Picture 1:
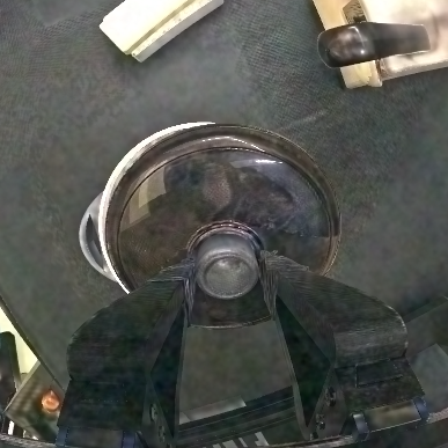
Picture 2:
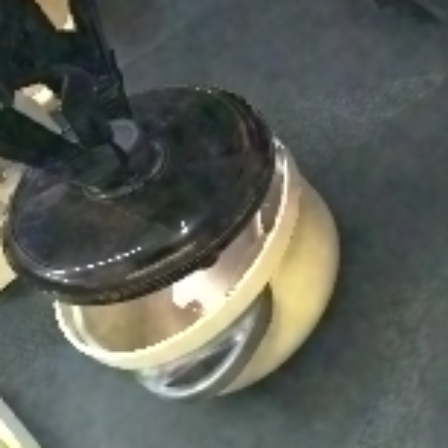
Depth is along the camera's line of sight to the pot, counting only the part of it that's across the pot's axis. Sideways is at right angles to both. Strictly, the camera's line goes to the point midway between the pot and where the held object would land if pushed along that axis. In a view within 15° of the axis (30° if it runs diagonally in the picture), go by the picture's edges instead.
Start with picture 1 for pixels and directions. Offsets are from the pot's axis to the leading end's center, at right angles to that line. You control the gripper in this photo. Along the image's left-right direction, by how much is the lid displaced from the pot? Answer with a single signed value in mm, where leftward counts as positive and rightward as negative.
-10.8 mm
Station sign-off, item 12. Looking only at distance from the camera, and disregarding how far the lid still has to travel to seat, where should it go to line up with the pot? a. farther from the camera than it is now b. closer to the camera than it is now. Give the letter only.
a
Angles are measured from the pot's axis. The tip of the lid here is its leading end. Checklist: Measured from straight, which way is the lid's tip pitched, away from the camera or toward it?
The tip is pitched 14° toward the camera.
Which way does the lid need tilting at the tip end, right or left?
Right
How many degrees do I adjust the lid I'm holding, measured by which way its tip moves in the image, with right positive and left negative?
3°
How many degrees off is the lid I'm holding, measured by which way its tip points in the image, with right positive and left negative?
-3°
